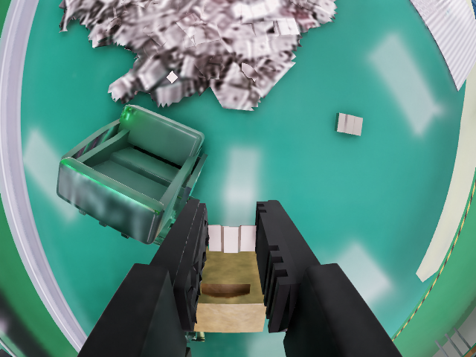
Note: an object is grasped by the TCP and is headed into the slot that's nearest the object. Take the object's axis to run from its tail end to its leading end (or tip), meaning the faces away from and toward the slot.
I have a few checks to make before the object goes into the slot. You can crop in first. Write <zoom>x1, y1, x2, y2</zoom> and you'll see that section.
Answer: <zoom>160, 217, 300, 357</zoom>
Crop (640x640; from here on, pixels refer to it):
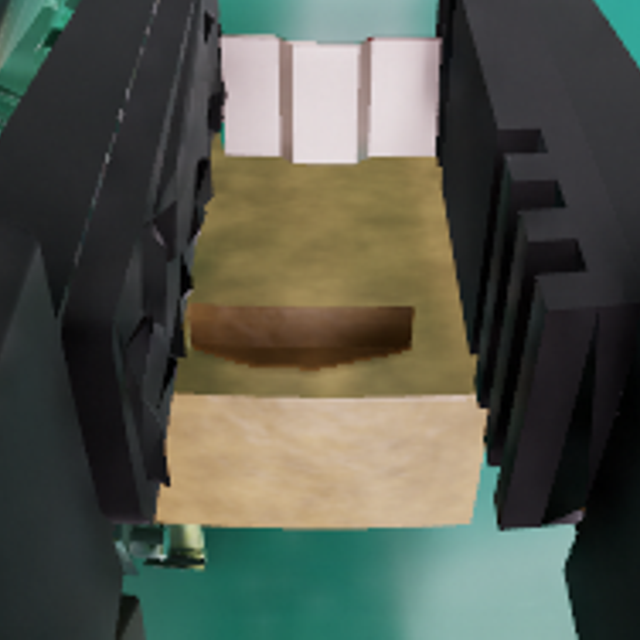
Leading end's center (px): (334, 152)
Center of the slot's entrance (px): (299, 337)
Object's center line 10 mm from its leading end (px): (336, 37)
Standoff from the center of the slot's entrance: 28.4 mm
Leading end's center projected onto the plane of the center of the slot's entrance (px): (331, 396)
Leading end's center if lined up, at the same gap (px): (296, 97)
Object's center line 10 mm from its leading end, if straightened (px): (336, 36)

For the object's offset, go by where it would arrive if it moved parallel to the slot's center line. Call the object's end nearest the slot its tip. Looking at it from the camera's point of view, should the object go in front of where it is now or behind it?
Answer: behind
